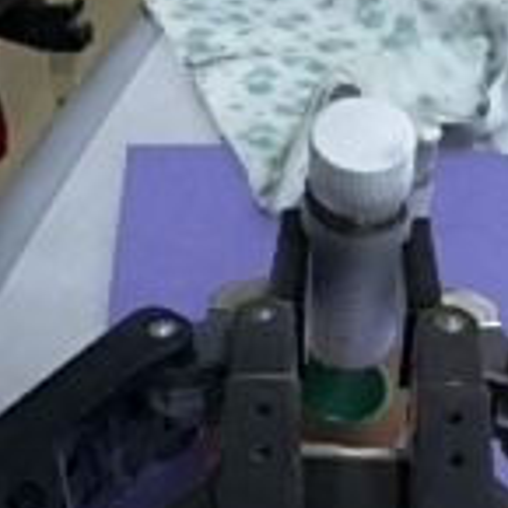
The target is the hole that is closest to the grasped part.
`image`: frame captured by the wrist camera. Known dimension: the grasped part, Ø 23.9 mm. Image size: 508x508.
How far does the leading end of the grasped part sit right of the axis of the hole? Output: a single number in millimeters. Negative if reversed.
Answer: -0.2

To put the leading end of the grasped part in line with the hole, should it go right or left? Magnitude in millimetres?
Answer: 0.2 mm right

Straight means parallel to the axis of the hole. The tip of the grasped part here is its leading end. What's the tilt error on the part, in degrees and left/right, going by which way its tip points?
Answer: 3° right

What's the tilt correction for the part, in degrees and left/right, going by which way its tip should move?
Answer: 3° left

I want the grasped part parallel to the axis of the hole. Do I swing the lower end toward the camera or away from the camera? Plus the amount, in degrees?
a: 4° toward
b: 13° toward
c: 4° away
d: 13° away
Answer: b

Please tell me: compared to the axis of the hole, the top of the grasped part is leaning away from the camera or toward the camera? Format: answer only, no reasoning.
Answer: Toward
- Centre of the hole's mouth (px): [341, 385]
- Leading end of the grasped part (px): [349, 336]
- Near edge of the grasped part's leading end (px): [343, 373]
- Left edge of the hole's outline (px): [295, 376]
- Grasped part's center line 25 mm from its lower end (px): [352, 283]
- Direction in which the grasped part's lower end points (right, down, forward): [-0.07, 0.62, 0.78]
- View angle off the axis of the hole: 40°
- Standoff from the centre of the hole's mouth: 20.0 mm
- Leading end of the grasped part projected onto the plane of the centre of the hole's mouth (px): [340, 383]
